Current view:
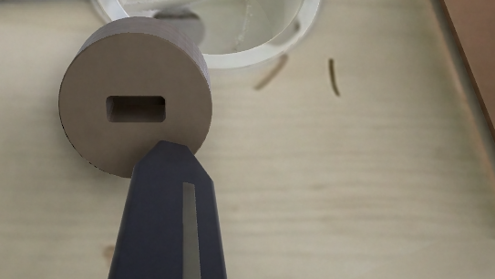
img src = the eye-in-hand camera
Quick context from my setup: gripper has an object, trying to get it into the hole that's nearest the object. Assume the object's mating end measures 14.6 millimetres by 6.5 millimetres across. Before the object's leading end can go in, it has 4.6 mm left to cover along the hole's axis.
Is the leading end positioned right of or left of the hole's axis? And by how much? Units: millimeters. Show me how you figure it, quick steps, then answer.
Leading end at (173, 147), hole at (135, 109)
Gap along the axis ≈ 4.6 mm
Pushed straight in, it lands at (173, 141)
Its miss has a component of 42.1 px right
Scale that way ≈ 3.83 px/mm
Offset = 42.1 / 3.83 = 11.0 mm
Answer: 11.0 mm right

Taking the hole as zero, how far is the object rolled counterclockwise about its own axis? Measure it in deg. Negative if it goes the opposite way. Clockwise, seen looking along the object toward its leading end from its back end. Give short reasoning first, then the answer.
Across its leading end, its midline runs from (156, 143) to (189, 151)
Matched to the hole, that would run from (156, 147) to (190, 147)
So it's rolled about 15° clockwise
Answer: -15

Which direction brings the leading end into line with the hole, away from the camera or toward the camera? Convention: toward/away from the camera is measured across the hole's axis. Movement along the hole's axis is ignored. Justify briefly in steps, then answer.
Leading end at (173, 147), hole at (135, 109)
Gap along the axis ≈ 4.6 mm
Pushed straight in, it lands at (173, 141)
Its miss has a component of 25.8 px away from the camera
Scale that way ≈ 3.61 px/mm
Offset = 25.8 / 3.61 = 7.1 mm
Answer: Toward

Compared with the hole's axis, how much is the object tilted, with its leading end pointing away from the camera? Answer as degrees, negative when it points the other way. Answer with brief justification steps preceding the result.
Leading end at (173, 147)
50 mm back along its center line: (169, 235)
If it were straight, that would be at (167, 231)
The difference has a component of 4.1 px away from the camera
At about 4.53 px/mm, that's 4.1 / 4.53 = 0.9 mm
Its back end leans asin(0.9 / 50) = 1° that way, so its leading end points toward the camera
Answer: -1

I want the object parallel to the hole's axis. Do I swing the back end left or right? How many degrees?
0°

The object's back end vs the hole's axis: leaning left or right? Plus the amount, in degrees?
0°
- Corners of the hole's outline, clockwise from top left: (105, 95), (165, 95), (165, 122), (106, 122)
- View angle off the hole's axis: 17°
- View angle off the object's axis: 21°
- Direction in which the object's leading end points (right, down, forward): [-0.09, -0.40, 0.91]
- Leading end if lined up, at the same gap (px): (134, 114)
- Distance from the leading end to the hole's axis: 13.1 mm
